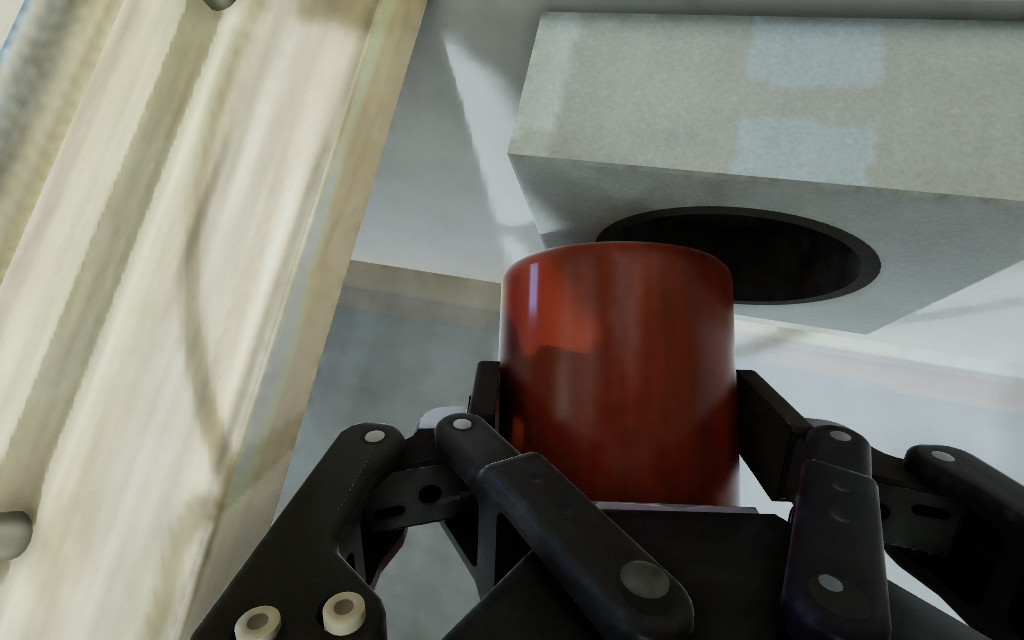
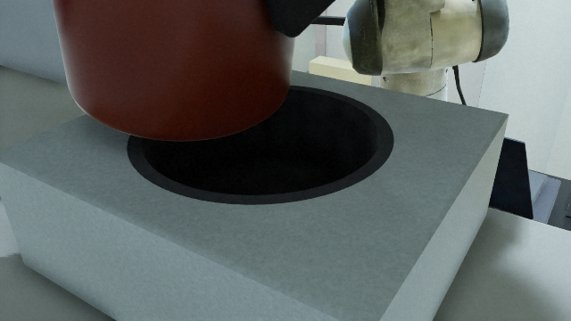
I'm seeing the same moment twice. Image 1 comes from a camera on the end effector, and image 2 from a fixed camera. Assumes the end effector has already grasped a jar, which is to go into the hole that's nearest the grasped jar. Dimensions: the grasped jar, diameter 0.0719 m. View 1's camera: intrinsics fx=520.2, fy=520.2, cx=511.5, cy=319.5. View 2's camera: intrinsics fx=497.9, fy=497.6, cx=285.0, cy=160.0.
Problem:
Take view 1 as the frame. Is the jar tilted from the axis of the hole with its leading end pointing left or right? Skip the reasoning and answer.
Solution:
left
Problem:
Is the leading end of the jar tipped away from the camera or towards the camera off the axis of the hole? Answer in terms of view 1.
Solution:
towards
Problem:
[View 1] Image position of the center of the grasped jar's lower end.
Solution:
(612, 272)
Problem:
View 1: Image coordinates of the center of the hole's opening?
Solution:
(723, 265)
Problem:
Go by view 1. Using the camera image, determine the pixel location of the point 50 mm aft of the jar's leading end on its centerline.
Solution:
(611, 428)
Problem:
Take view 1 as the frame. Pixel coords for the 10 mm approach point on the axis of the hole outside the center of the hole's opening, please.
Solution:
(718, 295)
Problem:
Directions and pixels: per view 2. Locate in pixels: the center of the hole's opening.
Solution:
(261, 130)
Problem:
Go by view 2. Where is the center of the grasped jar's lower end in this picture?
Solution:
(183, 84)
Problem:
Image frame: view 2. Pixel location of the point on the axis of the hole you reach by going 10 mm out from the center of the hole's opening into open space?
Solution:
(260, 101)
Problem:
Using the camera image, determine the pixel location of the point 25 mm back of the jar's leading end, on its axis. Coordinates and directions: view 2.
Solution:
(181, 14)
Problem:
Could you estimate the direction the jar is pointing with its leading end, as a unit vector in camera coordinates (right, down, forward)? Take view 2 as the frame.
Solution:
[-0.10, 0.78, 0.61]
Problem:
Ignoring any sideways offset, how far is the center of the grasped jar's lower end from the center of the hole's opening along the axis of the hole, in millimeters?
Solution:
8.1 mm
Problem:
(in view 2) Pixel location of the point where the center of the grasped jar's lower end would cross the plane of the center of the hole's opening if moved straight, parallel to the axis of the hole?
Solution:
(186, 106)
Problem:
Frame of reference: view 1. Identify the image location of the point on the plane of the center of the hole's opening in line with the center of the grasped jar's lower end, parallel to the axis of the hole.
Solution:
(616, 249)
